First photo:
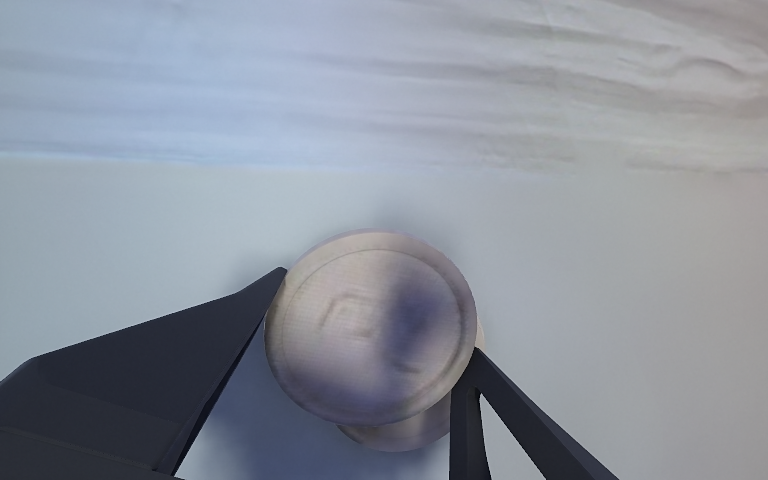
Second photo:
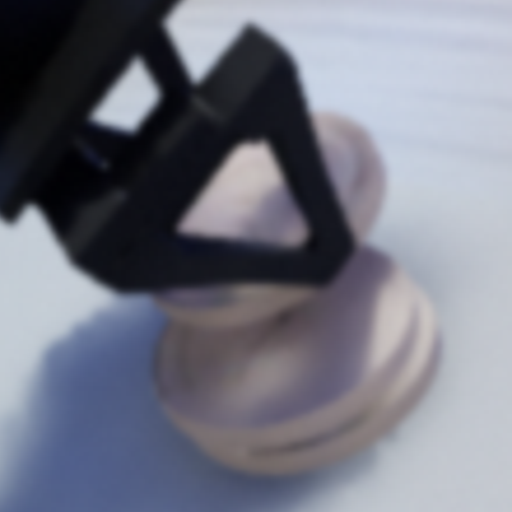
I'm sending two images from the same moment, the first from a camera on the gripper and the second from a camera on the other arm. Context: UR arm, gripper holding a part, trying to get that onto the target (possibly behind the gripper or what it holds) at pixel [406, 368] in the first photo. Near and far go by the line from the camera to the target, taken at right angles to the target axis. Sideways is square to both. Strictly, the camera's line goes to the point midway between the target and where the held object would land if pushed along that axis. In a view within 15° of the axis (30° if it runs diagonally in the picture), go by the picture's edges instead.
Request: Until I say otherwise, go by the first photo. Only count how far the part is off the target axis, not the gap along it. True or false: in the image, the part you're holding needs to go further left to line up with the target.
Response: False

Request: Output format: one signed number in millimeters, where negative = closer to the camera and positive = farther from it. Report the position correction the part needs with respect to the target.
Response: 31

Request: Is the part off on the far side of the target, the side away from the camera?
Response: No

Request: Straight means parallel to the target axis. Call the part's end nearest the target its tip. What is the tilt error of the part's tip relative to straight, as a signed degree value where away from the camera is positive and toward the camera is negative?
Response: -6.5°

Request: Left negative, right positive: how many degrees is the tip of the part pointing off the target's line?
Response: 7.6°

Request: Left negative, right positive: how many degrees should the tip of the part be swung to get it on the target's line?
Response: -7.6°

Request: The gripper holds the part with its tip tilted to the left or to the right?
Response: The tip is tilted to the right.
